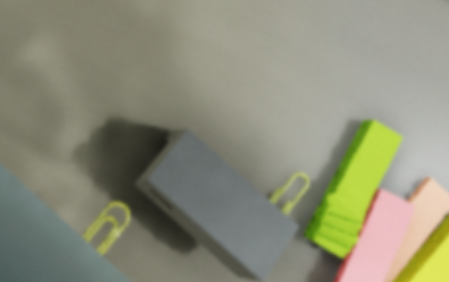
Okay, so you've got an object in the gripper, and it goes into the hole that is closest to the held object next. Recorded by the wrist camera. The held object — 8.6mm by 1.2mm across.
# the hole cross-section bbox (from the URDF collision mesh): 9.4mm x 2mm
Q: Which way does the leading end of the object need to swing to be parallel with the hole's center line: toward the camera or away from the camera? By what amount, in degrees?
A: 6.1° away

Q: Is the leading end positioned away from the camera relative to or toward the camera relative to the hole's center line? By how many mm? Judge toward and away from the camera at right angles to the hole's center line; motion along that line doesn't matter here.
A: Unclear from this view: probably between 7.0 mm toward and 5.0 mm away. I'd look again from closer, or from another side.

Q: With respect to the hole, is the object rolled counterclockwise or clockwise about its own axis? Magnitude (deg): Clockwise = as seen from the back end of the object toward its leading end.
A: Hard to tell from this view: somewhere between 14.0° clockwise and 19.0° counterclockwise. A closer look or another angle would help.

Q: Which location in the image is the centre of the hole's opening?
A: [161, 199]

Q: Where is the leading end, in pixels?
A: [125, 204]

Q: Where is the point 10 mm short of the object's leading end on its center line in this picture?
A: [104, 229]

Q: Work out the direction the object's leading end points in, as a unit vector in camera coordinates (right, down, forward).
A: [0.65, -0.72, 0.23]

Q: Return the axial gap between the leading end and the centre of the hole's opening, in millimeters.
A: 8.4

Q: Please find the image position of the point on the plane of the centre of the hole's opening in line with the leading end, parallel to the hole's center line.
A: [142, 184]
